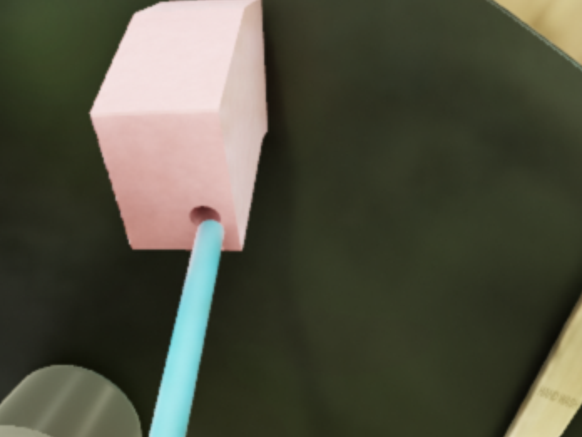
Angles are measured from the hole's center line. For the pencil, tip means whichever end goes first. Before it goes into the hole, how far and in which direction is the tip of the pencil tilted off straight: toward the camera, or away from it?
9.7° away from the camera

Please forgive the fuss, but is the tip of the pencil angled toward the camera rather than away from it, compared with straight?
No

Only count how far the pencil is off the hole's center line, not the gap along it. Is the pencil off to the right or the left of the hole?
It's off to the right.
